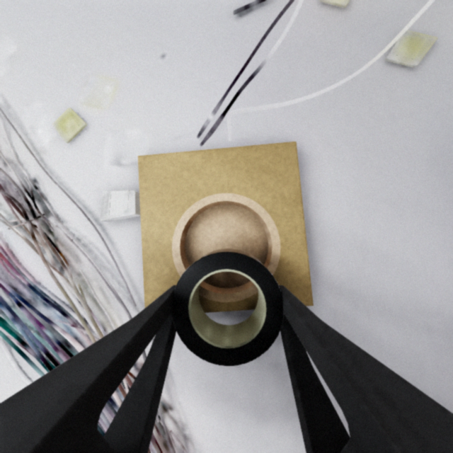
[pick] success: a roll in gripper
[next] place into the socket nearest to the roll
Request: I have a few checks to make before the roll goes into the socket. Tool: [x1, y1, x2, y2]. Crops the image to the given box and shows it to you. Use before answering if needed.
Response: [60, 170, 340, 450]
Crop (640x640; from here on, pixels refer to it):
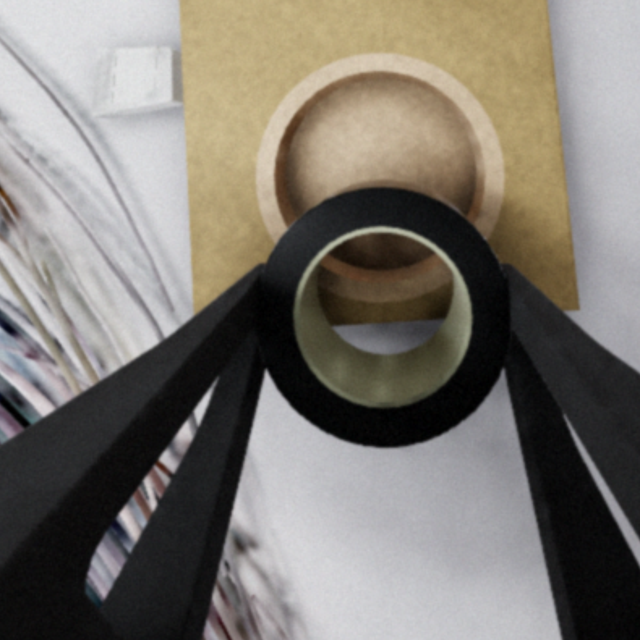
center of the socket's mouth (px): [378, 175]
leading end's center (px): [384, 284]
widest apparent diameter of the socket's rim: 212 px
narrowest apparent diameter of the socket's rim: 210 px
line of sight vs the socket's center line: 4°
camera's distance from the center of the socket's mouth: 11.7 cm
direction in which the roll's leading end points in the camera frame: [0.04, 0.04, 1.00]
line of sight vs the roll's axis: 19°
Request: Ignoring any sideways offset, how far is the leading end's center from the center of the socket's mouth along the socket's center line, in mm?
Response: Can't tell exactly when looking along the axis: probably 0 to 8 mm. A look from the side would settle it.
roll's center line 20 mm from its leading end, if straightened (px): [382, 313]
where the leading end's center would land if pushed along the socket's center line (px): [385, 280]
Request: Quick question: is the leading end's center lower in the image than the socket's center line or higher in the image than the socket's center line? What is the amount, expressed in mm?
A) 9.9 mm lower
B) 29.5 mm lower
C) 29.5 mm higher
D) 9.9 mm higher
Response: B
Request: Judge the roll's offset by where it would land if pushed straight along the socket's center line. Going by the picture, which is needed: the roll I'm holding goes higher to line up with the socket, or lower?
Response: higher
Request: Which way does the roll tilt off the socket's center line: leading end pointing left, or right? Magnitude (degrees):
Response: 0°
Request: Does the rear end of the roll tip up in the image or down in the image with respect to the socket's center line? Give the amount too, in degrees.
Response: down, 1°
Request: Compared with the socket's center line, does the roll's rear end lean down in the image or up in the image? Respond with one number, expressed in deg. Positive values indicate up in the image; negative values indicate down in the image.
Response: -1
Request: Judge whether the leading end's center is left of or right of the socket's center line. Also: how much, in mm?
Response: right, 1.8 mm
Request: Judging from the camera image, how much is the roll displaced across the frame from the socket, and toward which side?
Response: 1.8 mm toward the right
